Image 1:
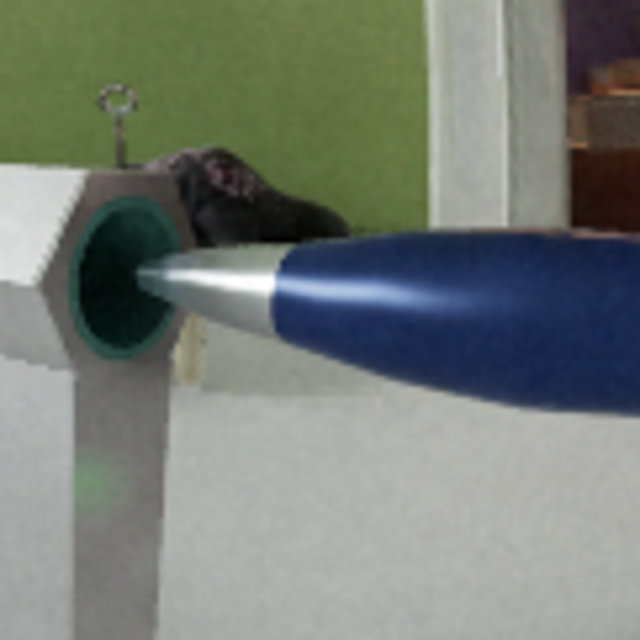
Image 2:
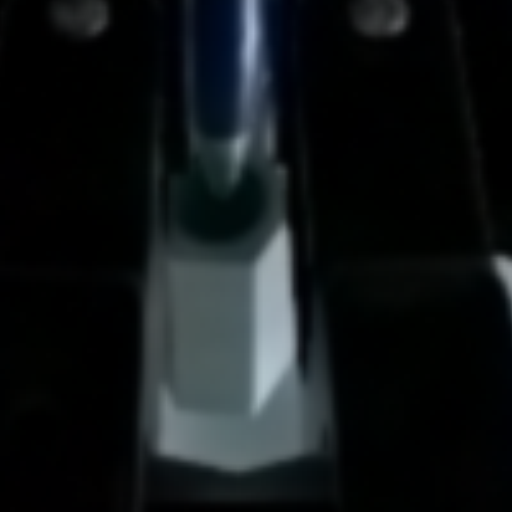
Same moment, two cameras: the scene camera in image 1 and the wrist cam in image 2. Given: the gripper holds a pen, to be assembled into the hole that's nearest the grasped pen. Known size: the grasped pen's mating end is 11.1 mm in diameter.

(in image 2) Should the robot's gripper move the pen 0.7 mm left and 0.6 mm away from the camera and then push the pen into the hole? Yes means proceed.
Yes. It's already straight, so go ahead.
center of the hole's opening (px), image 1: (129, 278)
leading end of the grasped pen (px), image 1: (146, 275)
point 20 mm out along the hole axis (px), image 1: (335, 304)
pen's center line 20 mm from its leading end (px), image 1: (361, 301)
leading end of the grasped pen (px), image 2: (222, 190)
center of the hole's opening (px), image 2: (217, 198)
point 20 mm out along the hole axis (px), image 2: (215, 97)
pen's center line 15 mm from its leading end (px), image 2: (222, 114)
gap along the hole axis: 2.6 mm
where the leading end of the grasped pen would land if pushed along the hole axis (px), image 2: (222, 202)
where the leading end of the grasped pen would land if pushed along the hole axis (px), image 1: (123, 272)
